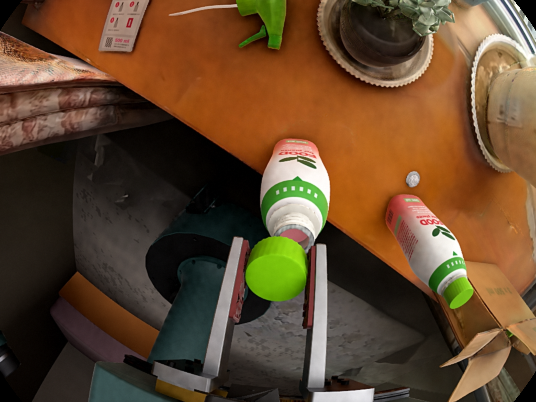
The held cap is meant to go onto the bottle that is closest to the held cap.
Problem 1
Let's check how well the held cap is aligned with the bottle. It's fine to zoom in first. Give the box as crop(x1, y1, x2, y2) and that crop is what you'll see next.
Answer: crop(190, 170, 320, 300)
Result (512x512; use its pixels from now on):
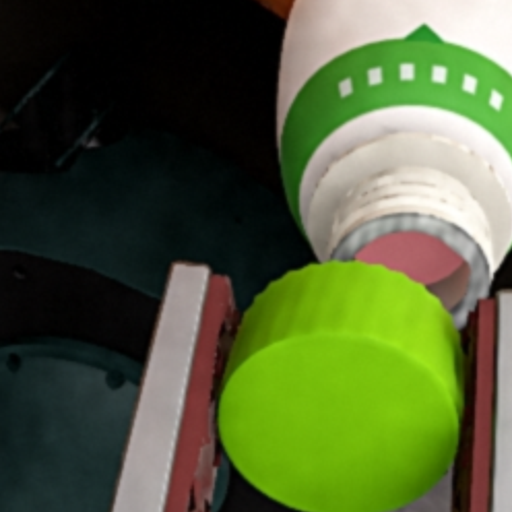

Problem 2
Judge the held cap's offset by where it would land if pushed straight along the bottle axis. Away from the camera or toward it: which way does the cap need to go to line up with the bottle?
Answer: toward

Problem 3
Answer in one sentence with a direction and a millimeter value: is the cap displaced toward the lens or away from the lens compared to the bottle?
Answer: It is displaced 1.4 mm away from the lens.

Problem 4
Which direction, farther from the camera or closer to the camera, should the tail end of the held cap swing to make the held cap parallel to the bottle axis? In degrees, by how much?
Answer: farther, 8°

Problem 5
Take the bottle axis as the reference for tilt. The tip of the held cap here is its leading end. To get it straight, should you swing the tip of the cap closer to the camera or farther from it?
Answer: closer

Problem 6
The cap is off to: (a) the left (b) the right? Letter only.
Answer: a

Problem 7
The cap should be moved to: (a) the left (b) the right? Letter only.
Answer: b

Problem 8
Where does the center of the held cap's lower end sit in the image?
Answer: [348, 360]

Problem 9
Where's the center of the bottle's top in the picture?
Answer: [408, 282]

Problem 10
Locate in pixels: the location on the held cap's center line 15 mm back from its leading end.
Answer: [338, 428]

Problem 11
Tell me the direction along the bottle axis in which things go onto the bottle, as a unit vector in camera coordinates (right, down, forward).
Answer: [0.12, -0.44, 0.89]

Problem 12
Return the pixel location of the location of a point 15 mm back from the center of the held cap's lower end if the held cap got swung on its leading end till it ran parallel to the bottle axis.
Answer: [338, 439]

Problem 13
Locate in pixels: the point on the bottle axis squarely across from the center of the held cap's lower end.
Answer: [405, 357]

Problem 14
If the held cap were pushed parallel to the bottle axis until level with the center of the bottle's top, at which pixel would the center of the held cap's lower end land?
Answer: [357, 285]
